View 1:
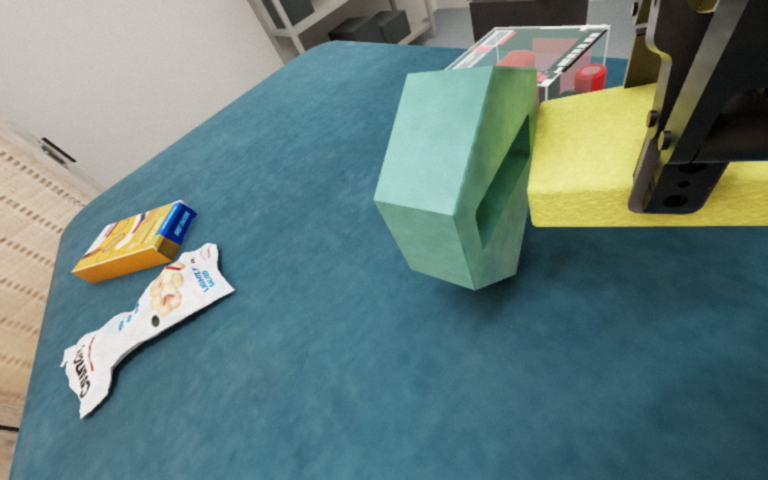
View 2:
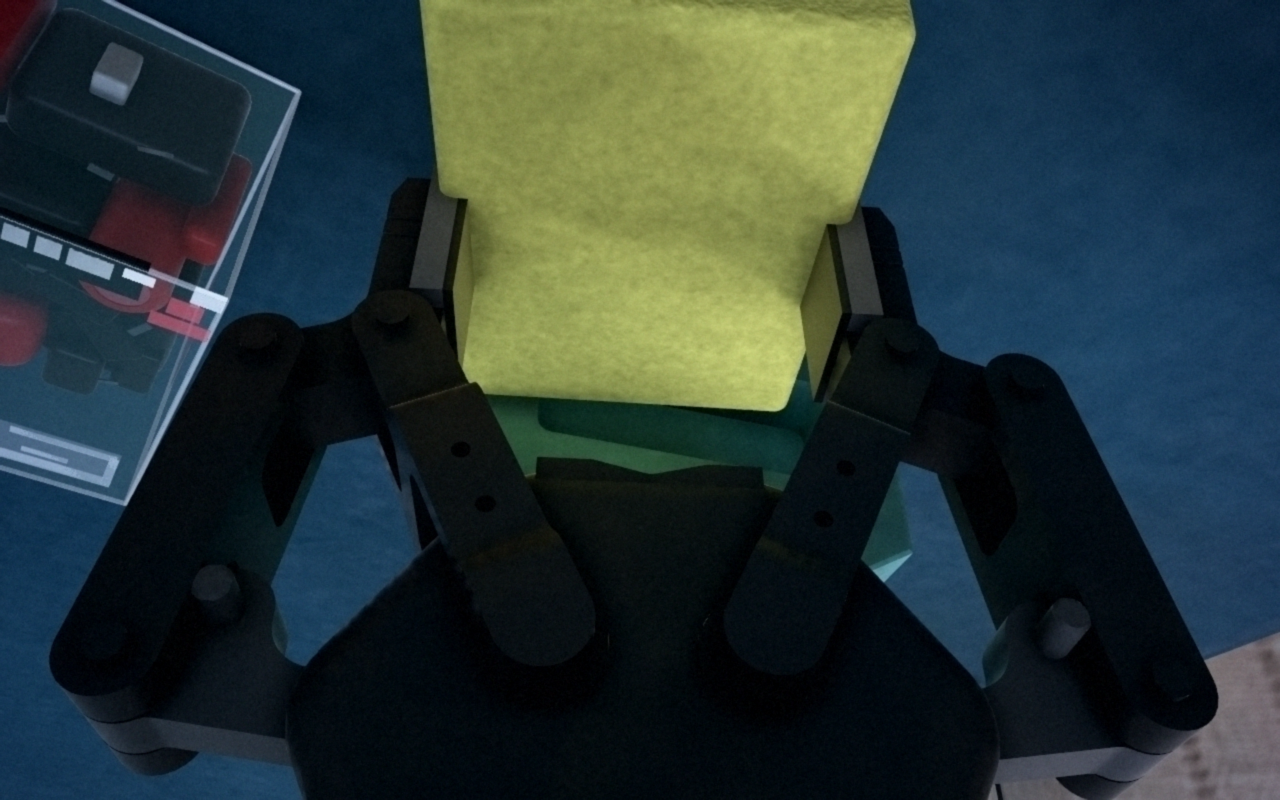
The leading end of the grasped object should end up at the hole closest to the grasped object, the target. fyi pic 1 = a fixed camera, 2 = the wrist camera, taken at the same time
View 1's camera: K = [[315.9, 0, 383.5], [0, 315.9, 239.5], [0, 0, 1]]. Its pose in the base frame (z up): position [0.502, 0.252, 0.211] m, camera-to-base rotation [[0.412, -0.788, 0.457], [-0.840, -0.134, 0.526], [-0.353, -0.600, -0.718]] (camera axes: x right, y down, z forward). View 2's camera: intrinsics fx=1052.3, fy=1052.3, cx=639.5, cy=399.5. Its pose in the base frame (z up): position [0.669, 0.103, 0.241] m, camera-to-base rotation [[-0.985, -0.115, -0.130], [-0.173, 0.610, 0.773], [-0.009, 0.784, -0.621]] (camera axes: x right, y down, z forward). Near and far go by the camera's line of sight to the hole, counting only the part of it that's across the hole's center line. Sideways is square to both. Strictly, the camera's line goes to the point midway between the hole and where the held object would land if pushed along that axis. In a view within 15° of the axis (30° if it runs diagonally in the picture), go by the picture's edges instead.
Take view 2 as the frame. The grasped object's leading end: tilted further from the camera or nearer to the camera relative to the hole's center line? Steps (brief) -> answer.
Leading end at (625, 357)
50 mm back along its center line: (644, 194)
If it were straight, that would be at (699, 189)
The difference has a component of 23.9 px nearer to the camera
At about 3.43 px/mm, that's 23.9 / 3.43 = 7.0 mm
Its back end leans asin(7.0 / 50) = 8° that way, so its leading end points further from the camera
Answer: further
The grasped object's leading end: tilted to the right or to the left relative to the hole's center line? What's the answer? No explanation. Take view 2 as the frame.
right
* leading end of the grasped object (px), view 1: (535, 161)
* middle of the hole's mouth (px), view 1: (506, 180)
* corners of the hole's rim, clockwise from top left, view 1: (528, 111), (530, 155), (483, 251), (474, 213)
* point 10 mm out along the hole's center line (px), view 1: (527, 182)
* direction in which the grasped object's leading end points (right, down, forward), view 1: [-0.85, -0.02, 0.53]
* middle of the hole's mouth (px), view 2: (695, 406)
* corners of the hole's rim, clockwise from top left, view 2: (545, 328), (833, 386), (846, 485), (536, 428)
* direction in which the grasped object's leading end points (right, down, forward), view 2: [-0.08, 0.56, 0.82]
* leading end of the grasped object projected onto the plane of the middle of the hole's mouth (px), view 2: (615, 380)
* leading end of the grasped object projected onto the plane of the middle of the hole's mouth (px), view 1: (519, 160)
